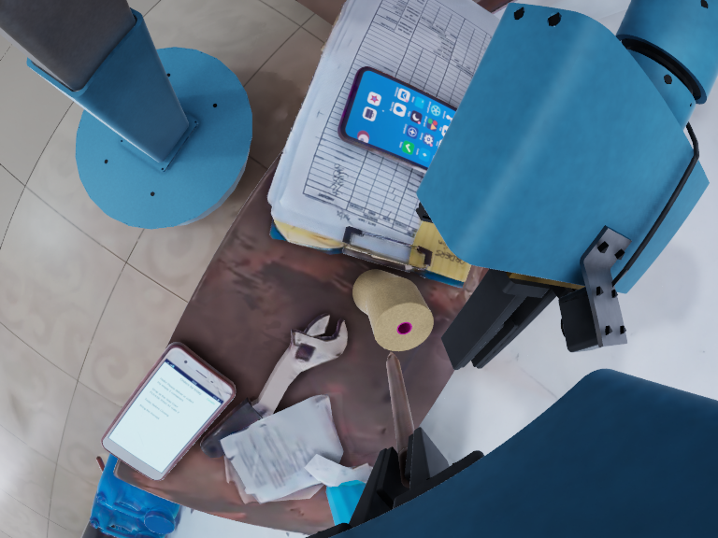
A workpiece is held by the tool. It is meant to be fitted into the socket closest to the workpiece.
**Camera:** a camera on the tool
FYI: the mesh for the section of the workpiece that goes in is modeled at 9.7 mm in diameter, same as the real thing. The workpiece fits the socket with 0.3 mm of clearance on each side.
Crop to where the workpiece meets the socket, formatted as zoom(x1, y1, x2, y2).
zoom(340, 300, 440, 400)
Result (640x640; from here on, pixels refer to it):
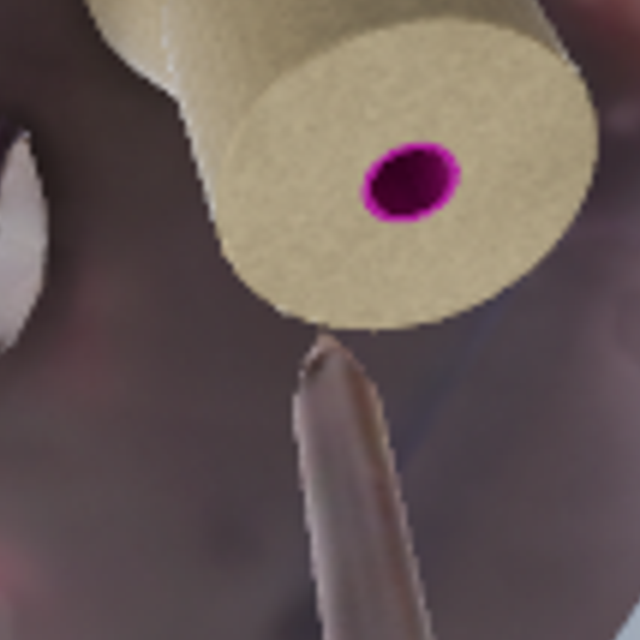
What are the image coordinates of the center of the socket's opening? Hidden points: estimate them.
[411, 183]
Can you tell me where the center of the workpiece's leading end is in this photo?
[323, 335]
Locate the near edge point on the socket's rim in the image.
[400, 153]
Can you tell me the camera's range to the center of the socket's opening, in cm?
26.5 cm
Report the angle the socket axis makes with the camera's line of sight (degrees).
41
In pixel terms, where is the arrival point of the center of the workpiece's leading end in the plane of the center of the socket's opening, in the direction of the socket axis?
[306, 285]
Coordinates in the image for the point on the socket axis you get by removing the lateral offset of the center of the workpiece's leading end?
[431, 231]
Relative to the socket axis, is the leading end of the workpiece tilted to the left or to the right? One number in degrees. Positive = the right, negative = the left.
2
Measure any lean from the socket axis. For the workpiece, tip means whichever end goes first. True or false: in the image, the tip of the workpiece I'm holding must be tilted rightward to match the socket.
False
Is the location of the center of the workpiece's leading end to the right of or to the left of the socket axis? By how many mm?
17 mm left
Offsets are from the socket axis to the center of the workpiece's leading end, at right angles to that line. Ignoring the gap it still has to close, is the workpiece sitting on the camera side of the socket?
No
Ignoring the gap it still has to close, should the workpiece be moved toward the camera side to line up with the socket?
Yes
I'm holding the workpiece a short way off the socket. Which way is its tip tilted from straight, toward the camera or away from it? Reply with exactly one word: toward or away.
away
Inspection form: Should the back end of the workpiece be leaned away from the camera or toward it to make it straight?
The back end should be leaned 21° away from the camera.
